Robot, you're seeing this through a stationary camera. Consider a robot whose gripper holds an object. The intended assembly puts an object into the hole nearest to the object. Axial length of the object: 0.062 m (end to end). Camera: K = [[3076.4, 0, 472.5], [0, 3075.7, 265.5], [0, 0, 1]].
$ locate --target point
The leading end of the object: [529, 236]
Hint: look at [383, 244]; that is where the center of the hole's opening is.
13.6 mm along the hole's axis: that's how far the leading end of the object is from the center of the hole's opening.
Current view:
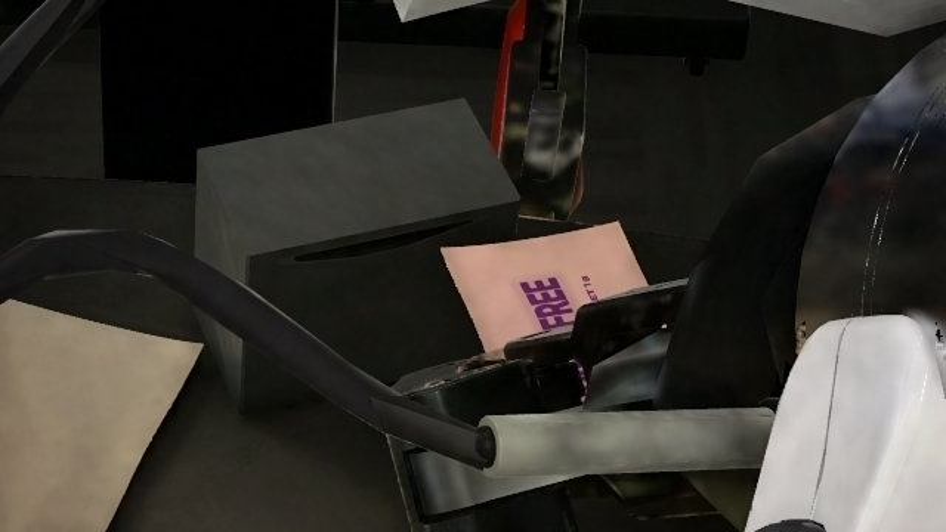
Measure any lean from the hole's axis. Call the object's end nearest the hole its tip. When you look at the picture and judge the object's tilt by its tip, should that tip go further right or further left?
The tip should go further left.
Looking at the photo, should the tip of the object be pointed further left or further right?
It should be pointed further left.
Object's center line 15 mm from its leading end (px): [553, 292]
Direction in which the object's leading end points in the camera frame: [-0.29, -0.69, 0.66]
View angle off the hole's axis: 48.4°
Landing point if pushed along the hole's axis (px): [502, 189]
